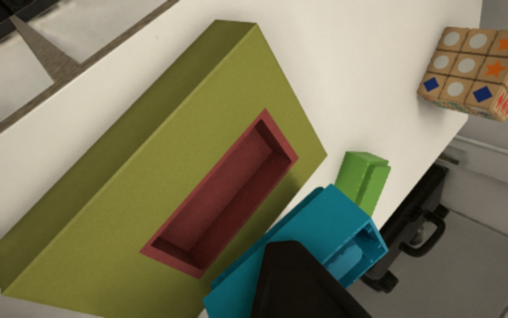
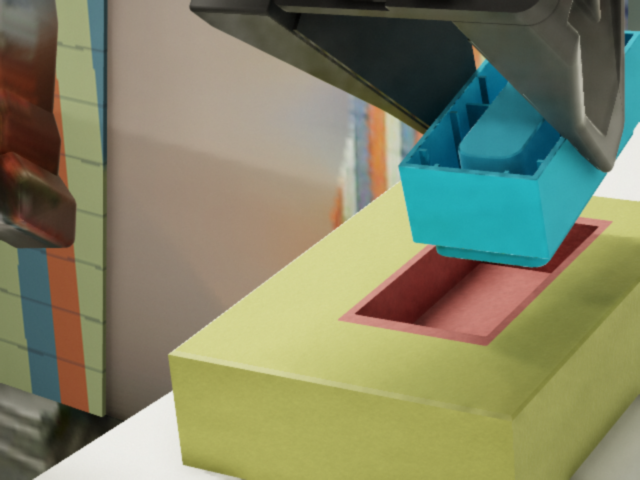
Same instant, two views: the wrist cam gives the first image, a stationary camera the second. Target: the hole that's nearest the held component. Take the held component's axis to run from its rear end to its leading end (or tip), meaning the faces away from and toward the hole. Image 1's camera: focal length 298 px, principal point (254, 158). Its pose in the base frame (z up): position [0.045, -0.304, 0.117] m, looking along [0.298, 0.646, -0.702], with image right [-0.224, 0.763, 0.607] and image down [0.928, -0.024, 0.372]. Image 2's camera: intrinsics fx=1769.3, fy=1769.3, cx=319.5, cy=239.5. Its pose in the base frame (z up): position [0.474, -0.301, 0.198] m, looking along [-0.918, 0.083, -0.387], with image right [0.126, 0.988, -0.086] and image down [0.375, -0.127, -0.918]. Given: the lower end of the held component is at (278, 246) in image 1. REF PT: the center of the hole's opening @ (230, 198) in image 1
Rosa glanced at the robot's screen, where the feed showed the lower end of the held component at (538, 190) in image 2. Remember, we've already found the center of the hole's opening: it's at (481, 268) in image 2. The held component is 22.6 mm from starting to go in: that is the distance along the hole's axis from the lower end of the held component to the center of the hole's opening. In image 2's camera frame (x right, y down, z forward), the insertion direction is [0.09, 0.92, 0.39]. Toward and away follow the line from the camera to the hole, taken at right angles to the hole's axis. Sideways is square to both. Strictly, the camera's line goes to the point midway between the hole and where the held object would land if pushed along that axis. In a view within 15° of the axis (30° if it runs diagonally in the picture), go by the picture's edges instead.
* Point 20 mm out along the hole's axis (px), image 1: (259, 222)
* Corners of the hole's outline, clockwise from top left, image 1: (261, 118), (292, 162), (202, 270), (150, 245)
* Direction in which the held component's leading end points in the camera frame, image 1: [-0.46, -0.51, 0.73]
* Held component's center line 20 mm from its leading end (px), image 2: (526, 113)
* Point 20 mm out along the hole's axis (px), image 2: (477, 189)
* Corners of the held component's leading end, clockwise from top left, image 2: (532, 120), (637, 128), (544, 270), (431, 256)
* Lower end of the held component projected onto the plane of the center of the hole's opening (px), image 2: (542, 281)
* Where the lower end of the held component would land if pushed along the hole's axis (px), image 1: (245, 218)
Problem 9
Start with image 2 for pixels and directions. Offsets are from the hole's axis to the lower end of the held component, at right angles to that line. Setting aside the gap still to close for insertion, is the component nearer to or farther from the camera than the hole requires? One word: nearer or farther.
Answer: nearer
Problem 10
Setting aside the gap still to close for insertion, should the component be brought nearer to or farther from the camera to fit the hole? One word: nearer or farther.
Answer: farther
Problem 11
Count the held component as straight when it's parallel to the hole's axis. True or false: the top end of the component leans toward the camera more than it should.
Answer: True
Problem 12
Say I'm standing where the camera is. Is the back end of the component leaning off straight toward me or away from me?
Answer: Toward
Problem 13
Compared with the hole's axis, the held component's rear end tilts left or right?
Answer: Left
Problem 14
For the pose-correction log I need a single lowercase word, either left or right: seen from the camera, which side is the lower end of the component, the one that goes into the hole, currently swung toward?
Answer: right
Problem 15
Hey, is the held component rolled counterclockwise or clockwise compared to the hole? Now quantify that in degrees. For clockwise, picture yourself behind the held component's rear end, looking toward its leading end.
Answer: Counterclockwise, 1 degree
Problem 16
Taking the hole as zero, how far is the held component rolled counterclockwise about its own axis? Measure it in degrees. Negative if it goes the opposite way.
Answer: 1
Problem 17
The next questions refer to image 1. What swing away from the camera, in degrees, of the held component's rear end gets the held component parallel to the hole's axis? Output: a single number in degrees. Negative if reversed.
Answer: 1
